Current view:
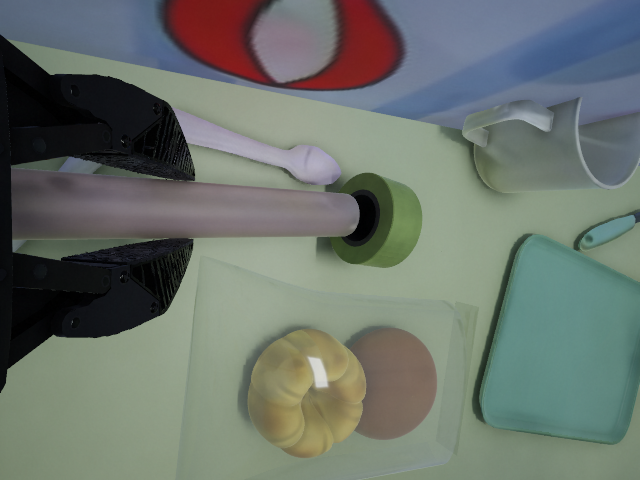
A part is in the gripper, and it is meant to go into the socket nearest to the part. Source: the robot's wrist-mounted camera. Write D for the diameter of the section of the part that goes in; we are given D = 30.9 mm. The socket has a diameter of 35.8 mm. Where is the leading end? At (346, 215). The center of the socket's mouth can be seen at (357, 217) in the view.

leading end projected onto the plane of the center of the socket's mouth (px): (360, 218)
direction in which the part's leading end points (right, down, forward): [0.81, -0.01, 0.59]
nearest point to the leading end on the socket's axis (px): (344, 214)
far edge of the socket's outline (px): (342, 214)
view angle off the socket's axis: 47°
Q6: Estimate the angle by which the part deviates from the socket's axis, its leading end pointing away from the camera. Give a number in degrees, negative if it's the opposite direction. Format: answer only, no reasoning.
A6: 0
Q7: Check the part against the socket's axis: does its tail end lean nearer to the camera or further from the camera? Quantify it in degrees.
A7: 0°
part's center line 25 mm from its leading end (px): (318, 214)
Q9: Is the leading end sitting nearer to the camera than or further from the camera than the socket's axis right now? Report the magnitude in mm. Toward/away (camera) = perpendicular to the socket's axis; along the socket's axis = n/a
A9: nearer, 3 mm
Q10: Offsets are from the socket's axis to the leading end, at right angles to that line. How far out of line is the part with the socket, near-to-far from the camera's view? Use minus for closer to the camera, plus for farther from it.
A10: -3 mm
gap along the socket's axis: 14 mm
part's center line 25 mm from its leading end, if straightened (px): (319, 208)
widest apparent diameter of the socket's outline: 48 px
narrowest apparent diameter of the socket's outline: 33 px
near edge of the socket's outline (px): (374, 222)
